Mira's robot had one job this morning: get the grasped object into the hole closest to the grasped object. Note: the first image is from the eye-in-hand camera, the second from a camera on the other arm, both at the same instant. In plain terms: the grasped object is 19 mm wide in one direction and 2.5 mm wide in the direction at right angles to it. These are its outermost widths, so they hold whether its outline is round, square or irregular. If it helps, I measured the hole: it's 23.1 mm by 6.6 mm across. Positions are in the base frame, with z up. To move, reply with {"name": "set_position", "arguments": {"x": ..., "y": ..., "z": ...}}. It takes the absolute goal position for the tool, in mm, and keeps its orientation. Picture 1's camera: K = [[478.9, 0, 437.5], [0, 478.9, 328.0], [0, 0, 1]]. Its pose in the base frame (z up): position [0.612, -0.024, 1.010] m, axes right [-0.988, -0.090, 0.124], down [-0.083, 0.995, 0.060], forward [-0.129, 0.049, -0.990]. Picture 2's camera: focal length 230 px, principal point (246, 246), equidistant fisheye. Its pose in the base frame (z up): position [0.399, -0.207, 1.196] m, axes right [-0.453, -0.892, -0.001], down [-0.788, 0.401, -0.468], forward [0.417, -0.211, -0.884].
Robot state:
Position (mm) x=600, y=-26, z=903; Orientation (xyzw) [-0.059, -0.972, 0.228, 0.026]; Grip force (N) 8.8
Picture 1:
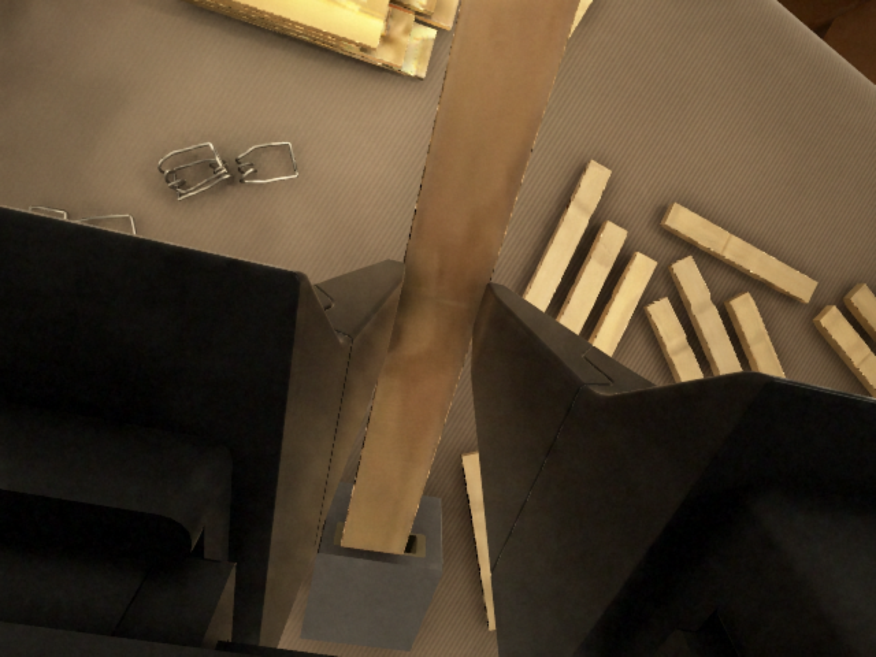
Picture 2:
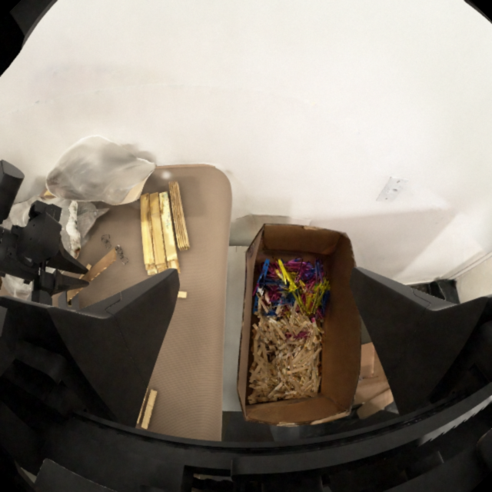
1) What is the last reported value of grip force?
8.8 N
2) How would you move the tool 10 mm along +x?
{"name": "set_position", "arguments": {"x": 610, "y": -26, "z": 903}}
